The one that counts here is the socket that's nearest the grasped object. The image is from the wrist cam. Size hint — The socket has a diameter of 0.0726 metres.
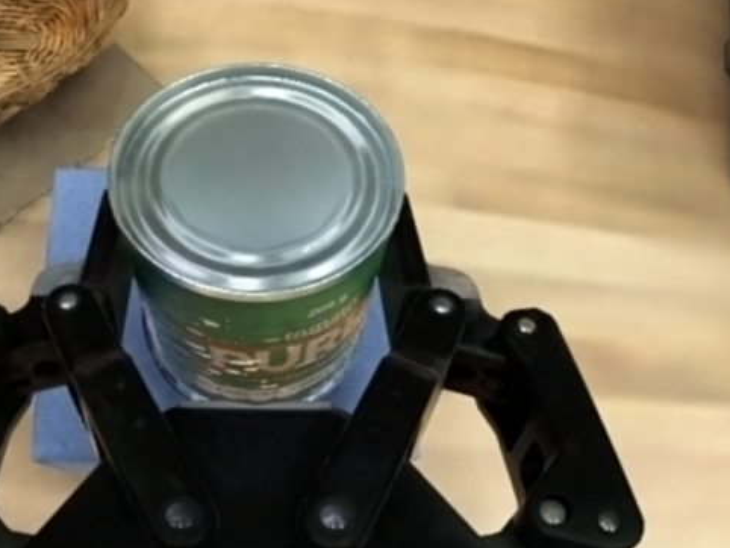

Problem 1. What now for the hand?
Tilt the grasped object's rear end 10° towards the camera, pivoting on its leading end. Move the grasped object 4.8 mm away from the camera. Then guide it straight in.
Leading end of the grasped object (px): [255, 317]
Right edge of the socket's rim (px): [363, 314]
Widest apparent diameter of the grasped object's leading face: 212 px
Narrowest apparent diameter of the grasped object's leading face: 189 px
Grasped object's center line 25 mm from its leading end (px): [255, 277]
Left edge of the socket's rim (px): [142, 303]
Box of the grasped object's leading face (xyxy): [148, 229, 361, 418]
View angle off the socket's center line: 18°
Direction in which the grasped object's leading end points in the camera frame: [-0.04, 0.51, 0.86]
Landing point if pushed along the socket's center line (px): [254, 323]
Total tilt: 10°
